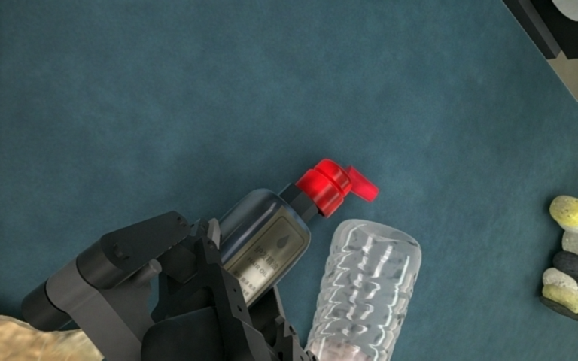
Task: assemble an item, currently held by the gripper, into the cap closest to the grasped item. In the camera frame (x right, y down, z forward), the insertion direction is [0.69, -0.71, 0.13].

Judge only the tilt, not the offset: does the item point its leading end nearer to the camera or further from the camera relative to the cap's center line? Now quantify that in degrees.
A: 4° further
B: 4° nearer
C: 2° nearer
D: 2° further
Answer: A
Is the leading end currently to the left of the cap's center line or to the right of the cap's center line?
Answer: Left
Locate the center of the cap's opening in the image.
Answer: (309, 202)
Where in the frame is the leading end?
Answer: (303, 196)
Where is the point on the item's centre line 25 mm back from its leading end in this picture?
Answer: (275, 225)
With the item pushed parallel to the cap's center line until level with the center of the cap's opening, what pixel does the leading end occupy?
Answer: (305, 194)
